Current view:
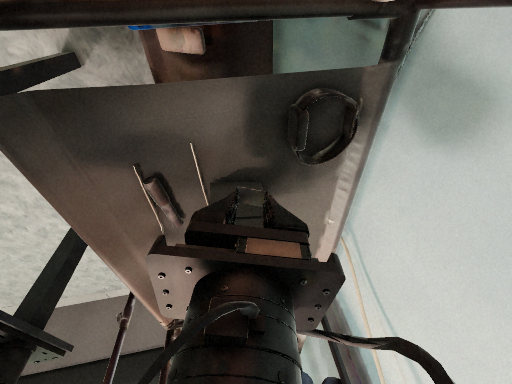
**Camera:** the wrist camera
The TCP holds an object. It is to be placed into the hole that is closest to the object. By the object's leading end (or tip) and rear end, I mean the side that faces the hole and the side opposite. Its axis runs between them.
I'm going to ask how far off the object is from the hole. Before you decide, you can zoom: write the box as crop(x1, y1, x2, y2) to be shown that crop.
crop(190, 150, 290, 250)
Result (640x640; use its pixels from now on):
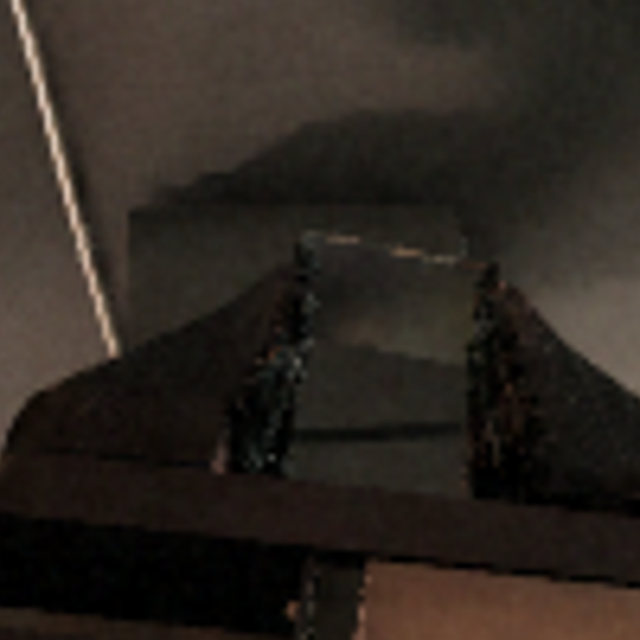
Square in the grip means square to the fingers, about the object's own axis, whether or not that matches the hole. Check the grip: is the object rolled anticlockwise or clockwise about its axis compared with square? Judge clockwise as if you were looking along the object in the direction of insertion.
clockwise
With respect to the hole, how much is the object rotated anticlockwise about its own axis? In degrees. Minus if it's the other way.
-19
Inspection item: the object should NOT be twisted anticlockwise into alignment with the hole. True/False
False
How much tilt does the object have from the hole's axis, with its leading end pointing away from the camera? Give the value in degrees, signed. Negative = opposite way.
0
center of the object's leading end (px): (387, 350)
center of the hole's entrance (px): (379, 433)
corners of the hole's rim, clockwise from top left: (280, 430), (471, 421), (476, 436), (282, 445)
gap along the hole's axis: 18.8 mm
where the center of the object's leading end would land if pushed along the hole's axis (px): (377, 434)
